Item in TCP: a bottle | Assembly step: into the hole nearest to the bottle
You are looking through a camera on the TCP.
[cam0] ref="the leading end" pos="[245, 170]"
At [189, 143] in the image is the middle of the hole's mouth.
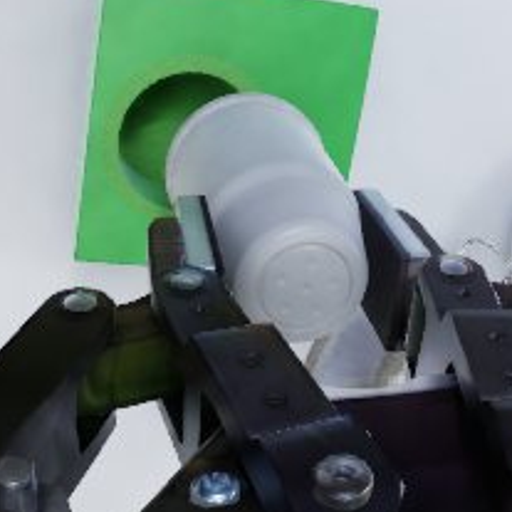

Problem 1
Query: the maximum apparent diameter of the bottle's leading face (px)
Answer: 160 px
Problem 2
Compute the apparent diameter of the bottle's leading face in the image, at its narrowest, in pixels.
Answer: 149 px
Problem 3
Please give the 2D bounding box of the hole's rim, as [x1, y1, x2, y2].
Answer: [118, 72, 258, 210]
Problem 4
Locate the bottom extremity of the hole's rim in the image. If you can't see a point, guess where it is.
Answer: [187, 210]
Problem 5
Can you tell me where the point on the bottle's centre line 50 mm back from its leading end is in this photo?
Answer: [282, 243]
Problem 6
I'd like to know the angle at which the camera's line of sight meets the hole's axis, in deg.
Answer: 19°
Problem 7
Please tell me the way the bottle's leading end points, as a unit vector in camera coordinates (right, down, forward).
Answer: [0.01, -0.33, 0.95]
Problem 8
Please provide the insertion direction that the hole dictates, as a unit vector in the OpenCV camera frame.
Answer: [-0.07, -0.30, 0.95]
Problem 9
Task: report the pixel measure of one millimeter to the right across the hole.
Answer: 3.0
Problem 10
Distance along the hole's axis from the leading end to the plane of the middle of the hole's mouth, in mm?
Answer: Hard to tell from this far: roughly 14 to 39 mm. A closer look would help.
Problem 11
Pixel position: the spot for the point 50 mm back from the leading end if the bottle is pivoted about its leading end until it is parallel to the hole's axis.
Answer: [300, 236]
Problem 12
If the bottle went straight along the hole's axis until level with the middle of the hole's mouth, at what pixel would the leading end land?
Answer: [219, 139]
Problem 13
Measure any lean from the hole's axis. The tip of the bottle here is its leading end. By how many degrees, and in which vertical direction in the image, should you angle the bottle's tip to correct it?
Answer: 2° down
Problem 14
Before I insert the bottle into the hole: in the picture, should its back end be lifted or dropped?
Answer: Lifted
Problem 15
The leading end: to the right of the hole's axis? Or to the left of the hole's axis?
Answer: right
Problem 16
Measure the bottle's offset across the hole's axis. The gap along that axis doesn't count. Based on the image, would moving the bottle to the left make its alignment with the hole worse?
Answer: No
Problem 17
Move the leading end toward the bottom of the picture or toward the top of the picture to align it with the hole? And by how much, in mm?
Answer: down, 1.0 mm
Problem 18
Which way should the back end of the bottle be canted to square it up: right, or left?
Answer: It should be canted right.
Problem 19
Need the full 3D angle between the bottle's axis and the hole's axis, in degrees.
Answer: 5°
